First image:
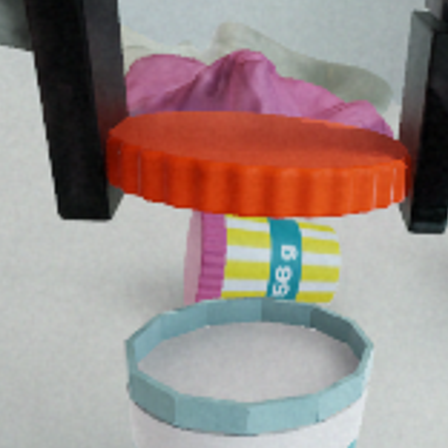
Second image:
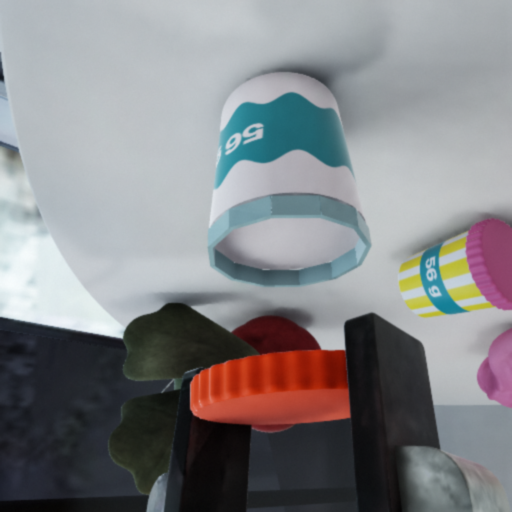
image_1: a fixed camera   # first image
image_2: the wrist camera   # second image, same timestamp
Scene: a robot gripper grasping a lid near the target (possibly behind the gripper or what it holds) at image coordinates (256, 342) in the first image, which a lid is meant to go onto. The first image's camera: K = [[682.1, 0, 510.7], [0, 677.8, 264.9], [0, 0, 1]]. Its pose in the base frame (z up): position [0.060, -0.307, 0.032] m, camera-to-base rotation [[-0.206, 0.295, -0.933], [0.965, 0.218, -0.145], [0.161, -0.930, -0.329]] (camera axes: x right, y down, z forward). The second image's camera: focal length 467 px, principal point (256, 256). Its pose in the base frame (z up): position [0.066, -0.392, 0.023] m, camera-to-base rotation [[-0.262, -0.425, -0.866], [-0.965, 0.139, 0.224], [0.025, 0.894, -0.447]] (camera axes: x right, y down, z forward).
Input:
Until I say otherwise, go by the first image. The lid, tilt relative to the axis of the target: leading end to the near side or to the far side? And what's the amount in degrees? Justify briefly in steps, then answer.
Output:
If it were straight, the lid would be seen about 76° from end-on
It's seen about 76° from end-on
Its rear end leans 76 - 76 = 0°
Answer: 0 degrees
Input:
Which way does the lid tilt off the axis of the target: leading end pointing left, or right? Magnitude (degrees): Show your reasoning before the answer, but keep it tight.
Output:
Leading end at (268, 178)
10 mm back along its center line: (269, 123)
If it were straight, that would be at (270, 123)
The difference has a component of 1.5 px left
At about 6.01 px/mm, that's 1.5 / 6.01 = 0.2 mm
Its rear end leans asin(0.2 / 10) = 1° that way, so its leading end points right
Answer: Right, 1 degree
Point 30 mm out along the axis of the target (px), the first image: (262, 197)
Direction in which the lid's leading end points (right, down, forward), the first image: [-0.13, 0.94, 0.33]
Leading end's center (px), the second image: (294, 377)
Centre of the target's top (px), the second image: (288, 256)
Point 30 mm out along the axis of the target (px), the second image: (294, 362)
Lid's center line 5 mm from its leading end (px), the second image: (296, 397)
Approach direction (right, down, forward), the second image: [-0.02, -0.89, 0.45]
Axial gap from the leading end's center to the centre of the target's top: 33.4 mm
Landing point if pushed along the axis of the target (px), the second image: (287, 258)
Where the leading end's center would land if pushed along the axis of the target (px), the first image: (261, 341)
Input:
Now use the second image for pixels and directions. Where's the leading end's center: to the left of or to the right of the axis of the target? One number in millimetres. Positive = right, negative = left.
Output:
-0.2
